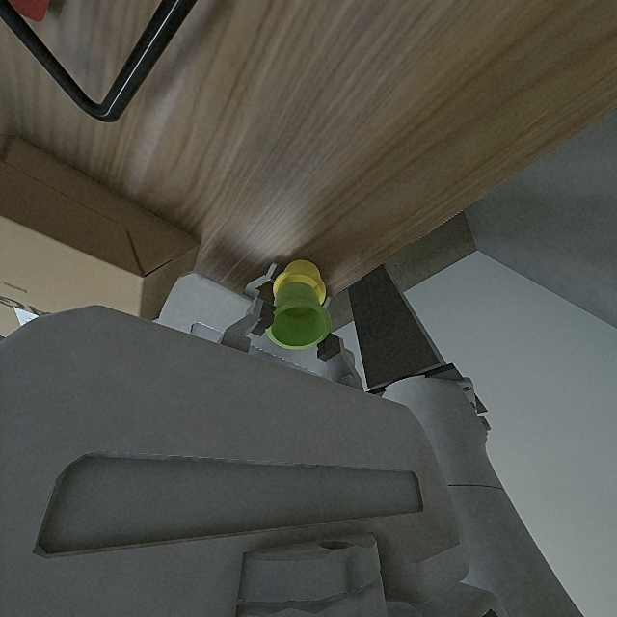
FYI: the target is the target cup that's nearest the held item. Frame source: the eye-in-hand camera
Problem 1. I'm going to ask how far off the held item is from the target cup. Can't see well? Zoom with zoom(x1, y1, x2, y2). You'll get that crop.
zoom(250, 230, 360, 340)
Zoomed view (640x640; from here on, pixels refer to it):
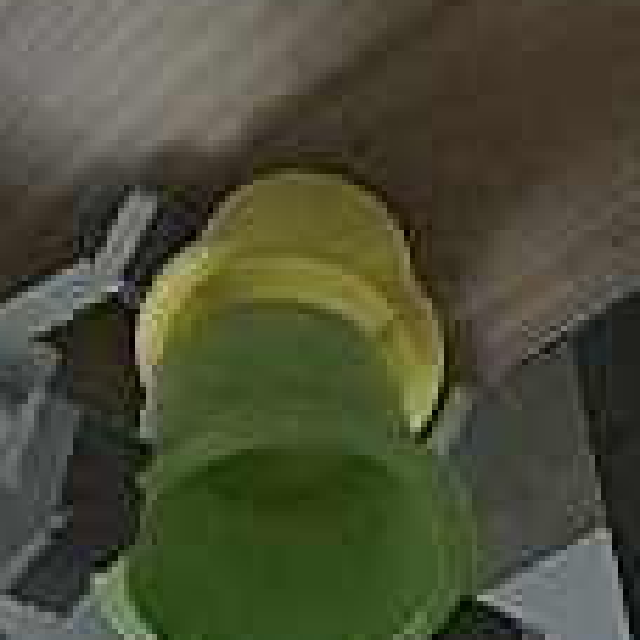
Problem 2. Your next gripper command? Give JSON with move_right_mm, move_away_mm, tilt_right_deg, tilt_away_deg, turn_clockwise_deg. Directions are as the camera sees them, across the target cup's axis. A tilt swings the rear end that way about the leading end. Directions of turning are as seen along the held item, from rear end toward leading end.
{"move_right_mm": 1.5, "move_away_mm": 7.0, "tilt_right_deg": -9, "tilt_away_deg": 2, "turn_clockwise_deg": 0}
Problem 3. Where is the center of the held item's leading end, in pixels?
(272, 406)
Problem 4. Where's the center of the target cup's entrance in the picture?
(288, 368)
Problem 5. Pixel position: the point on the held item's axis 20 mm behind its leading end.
(279, 486)
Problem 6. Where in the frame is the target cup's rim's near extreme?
(307, 258)
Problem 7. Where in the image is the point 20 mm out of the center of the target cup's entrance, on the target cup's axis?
(276, 437)
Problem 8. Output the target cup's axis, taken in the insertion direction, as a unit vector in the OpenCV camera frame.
[0.05, -0.63, 0.78]
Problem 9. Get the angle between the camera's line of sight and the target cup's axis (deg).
35
